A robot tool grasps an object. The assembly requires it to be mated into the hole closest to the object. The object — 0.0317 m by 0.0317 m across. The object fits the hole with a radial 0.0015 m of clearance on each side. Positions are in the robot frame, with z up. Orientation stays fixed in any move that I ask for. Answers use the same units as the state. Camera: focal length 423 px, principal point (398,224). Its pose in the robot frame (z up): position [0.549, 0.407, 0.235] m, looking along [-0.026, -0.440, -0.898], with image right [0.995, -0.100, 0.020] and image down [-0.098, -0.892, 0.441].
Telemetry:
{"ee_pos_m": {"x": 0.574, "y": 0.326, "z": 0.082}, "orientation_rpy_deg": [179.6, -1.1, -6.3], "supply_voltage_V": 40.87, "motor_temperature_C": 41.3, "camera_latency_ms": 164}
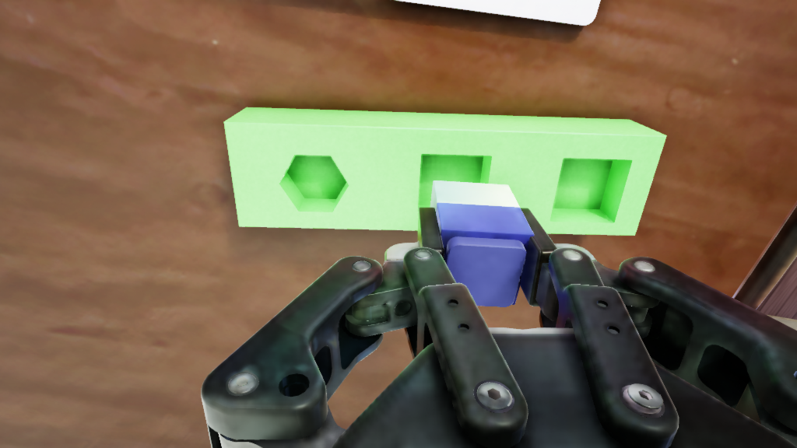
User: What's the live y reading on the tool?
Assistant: 0.326 m
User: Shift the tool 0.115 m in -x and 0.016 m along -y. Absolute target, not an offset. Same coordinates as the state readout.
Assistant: {"x": 0.459, "y": 0.310, "z": 0.082}
